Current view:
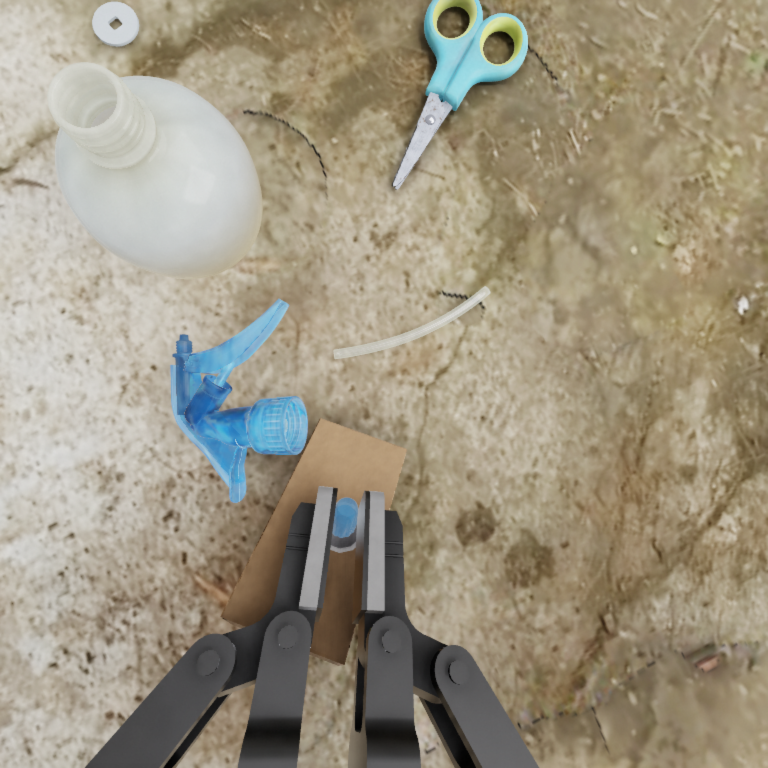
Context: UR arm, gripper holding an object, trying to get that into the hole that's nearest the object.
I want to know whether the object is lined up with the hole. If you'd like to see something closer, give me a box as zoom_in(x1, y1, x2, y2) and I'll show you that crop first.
zoom_in(290, 480, 390, 580)
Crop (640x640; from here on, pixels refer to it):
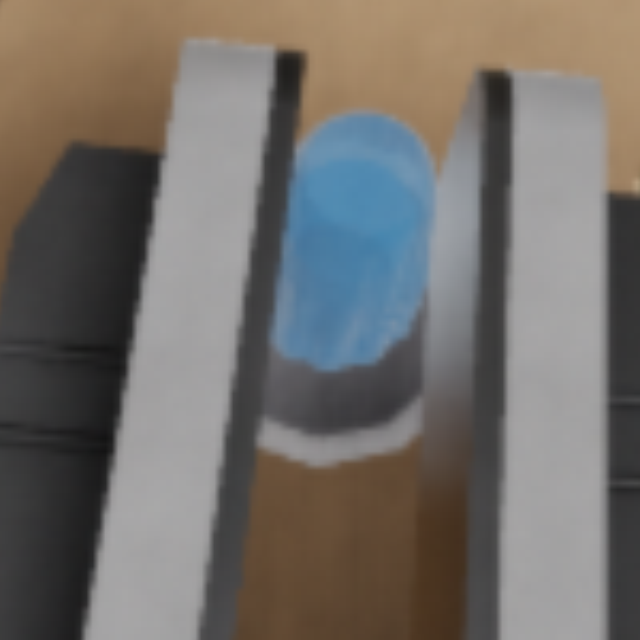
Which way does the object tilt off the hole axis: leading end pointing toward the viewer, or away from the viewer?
toward
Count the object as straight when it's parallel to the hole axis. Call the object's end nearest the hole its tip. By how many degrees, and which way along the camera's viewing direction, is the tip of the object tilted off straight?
5° toward the camera
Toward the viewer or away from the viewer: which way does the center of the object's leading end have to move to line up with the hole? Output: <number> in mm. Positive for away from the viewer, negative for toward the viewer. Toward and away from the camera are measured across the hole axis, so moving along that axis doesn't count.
0.3
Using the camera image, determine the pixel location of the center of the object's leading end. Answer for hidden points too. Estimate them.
(334, 283)
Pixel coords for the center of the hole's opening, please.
(331, 295)
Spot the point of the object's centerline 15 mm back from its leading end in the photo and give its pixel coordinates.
(362, 185)
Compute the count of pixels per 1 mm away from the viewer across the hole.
15.9
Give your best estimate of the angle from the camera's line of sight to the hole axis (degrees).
17 degrees
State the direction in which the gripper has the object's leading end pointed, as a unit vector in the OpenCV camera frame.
[-0.19, 0.66, 0.73]
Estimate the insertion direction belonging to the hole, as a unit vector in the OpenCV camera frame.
[-0.17, 0.60, 0.78]
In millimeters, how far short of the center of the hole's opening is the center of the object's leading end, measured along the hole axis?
3.3 mm
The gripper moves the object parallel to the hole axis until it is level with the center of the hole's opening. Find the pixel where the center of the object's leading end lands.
(330, 299)
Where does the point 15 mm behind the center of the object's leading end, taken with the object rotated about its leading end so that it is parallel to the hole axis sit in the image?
(356, 204)
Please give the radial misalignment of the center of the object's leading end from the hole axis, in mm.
0.3 mm
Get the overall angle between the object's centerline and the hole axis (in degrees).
5 degrees
